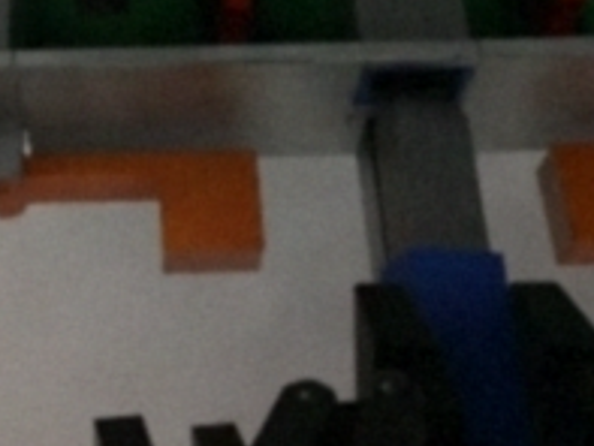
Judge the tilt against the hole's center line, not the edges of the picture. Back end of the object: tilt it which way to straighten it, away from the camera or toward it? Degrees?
Toward the camera, 2°

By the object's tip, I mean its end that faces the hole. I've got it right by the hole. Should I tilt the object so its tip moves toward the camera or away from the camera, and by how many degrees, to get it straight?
Tip away from the camera, 2°

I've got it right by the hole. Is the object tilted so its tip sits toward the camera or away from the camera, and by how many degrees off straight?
Tip toward the camera, 2°

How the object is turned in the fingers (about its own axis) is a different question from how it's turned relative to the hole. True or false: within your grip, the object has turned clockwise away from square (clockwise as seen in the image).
True

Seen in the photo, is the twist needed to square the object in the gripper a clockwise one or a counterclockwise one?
It's a counterclockwise twist.

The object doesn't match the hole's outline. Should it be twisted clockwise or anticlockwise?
anticlockwise

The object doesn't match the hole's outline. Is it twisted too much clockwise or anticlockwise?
clockwise
